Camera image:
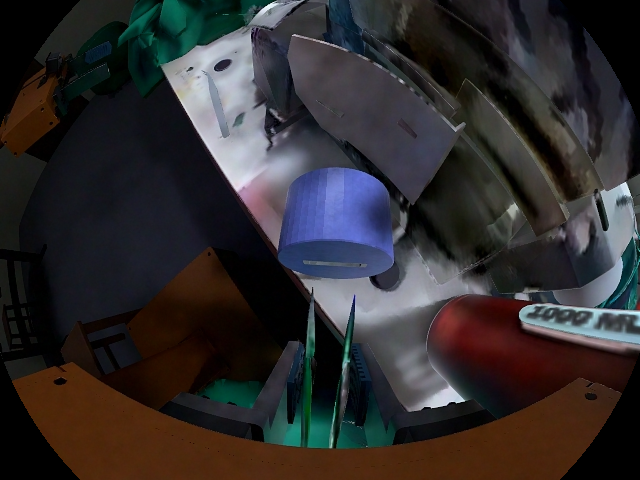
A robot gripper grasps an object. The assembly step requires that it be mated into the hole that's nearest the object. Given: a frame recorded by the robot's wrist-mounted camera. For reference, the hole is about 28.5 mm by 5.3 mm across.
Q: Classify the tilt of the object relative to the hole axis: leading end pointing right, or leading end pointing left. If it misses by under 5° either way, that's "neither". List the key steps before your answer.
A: Leading end at (334, 289)
50 mm back along its center line: (326, 378)
If it were straight, that would be at (328, 378)
The difference has a component of 2.1 px left
At about 1.88 px/mm, that's 2.1 / 1.88 = 1.1 mm
Its tail end leans asin(1.1 / 50) = 1° that way, so its leading end points right
Answer: neither
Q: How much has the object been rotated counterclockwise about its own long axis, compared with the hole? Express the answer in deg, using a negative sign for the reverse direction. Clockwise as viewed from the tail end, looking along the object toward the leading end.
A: -12
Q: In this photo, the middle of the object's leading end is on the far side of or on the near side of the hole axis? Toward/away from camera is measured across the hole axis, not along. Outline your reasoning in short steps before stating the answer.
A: Leading end at (334, 289), hole at (335, 264)
Gap along the axis ≈ 12.6 mm
Pushed straight in, it lands at (335, 268)
Its miss has a component of 4.2 px to the far side
Scale that way ≈ 0.54 px/mm
Offset = 4.2 / 0.54 = 7.8 mm
Answer: Far side
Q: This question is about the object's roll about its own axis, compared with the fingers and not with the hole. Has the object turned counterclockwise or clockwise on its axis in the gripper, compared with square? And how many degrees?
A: 11° clockwise
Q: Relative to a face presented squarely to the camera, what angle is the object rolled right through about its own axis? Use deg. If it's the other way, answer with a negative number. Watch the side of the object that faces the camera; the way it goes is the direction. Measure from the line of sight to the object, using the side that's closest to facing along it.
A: 12
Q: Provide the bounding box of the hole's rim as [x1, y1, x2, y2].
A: [308, 261, 361, 266]
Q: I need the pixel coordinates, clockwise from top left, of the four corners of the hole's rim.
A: (308, 261), (361, 263), (360, 266), (309, 264)
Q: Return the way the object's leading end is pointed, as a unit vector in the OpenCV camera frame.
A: [0.09, -0.91, 0.40]
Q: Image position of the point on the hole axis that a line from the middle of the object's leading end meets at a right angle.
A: (333, 286)
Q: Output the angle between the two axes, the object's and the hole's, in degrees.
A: 1
